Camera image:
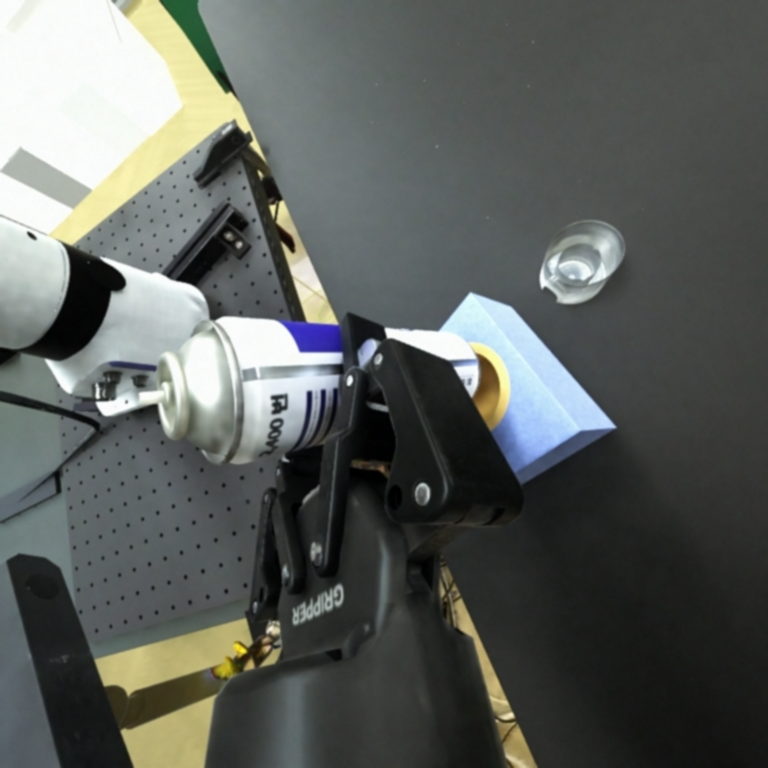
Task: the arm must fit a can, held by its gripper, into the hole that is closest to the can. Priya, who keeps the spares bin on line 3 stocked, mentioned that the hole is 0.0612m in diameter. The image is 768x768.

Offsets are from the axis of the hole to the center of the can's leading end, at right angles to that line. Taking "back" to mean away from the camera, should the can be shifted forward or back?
forward

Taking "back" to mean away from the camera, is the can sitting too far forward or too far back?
too far back

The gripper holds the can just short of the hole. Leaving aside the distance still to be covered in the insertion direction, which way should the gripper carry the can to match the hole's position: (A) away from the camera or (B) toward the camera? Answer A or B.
B

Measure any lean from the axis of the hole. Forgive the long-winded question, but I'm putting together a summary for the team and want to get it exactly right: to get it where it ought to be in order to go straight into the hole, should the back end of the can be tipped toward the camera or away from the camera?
Away

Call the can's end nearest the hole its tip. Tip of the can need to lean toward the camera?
Yes

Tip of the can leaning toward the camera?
No

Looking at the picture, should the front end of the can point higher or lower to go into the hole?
lower

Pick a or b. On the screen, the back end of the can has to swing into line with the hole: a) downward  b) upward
b

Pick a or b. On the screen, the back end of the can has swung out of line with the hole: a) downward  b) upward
a

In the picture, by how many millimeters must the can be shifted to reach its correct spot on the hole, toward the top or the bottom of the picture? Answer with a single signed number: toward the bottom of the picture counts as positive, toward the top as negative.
+12.2 mm

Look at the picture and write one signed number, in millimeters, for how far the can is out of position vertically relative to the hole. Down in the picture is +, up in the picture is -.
-12.2 mm

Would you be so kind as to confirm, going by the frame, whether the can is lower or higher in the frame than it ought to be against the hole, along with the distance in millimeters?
Higher, 12.2 mm
